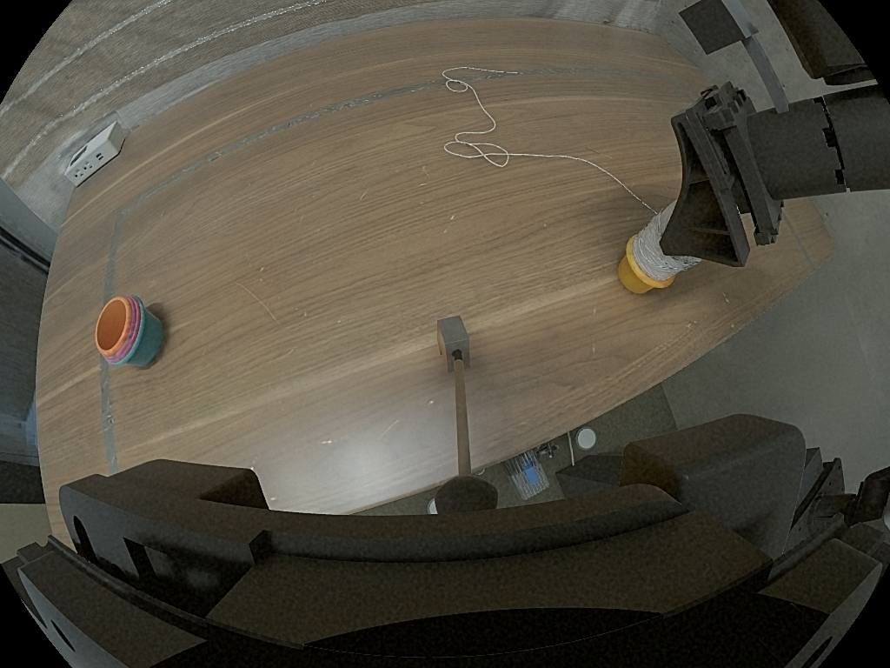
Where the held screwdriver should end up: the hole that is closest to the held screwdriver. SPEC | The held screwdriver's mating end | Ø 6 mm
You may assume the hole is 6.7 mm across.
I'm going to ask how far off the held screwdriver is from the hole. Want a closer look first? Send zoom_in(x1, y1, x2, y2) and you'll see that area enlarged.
zoom_in(410, 300, 510, 400)
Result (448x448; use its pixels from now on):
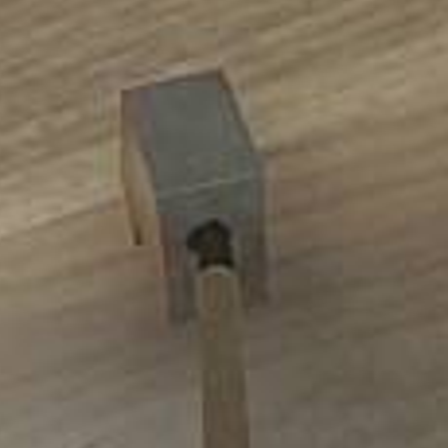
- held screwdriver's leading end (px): (213, 222)
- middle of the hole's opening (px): (208, 238)
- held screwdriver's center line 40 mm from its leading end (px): (223, 408)
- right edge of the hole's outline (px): (229, 231)
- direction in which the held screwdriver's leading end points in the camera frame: [0.00, -0.57, 0.82]
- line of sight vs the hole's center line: 50 deg
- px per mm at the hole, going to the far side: 4.1
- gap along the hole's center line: 2.6 mm
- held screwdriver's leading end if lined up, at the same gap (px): (213, 250)
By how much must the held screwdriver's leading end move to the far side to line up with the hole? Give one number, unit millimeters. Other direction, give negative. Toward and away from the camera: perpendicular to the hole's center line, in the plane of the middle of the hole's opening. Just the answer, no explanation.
6.3
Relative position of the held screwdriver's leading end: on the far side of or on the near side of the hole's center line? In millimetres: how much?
near side, 6.3 mm
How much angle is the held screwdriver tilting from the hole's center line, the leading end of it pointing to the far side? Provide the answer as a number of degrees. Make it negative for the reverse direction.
13
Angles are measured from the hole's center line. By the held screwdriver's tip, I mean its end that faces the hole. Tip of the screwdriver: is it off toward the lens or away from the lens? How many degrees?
Away from the lens, 13°
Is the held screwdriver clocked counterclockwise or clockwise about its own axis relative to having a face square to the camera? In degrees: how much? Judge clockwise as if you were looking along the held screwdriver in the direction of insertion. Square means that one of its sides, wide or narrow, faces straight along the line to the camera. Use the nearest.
Hard to tell from this view: somewhere between 11 deg clockwise and 26 deg counterclockwise. A closer look or another angle would help.
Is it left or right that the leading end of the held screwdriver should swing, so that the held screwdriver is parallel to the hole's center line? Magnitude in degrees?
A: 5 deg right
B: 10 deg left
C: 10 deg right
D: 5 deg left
B
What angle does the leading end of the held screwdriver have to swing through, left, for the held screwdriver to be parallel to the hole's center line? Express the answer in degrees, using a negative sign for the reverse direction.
10
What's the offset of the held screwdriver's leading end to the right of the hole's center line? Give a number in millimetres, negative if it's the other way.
1.5
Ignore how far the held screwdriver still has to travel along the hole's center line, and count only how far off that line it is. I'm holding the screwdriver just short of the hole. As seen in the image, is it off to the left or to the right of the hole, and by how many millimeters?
To the right, 1.5 mm
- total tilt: 17 deg
